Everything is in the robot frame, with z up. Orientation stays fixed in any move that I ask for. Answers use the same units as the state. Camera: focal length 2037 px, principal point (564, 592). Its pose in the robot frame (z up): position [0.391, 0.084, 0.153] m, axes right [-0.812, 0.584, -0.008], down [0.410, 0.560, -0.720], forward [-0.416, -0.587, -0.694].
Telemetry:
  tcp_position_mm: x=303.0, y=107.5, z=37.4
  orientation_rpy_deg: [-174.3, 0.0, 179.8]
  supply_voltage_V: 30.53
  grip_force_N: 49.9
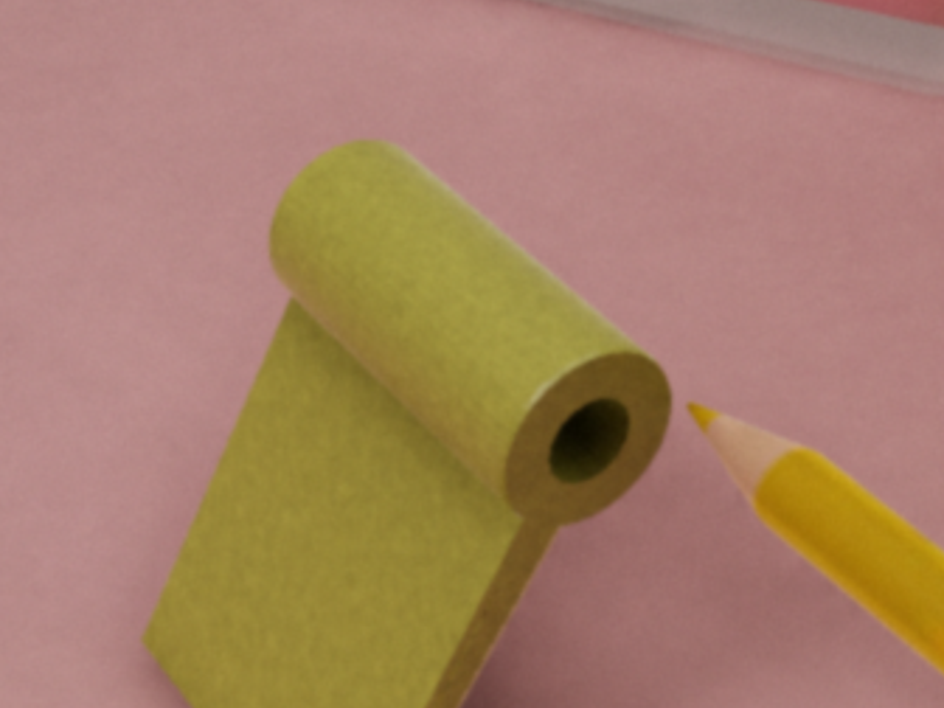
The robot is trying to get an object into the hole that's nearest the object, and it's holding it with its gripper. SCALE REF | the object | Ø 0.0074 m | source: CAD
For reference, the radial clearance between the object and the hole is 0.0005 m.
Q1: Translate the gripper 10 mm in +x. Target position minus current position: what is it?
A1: x=10.0, y=0.0, z=0.0
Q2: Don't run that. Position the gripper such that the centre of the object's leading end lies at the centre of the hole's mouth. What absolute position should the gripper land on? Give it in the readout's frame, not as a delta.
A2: x=313.4, y=107.0, z=38.1
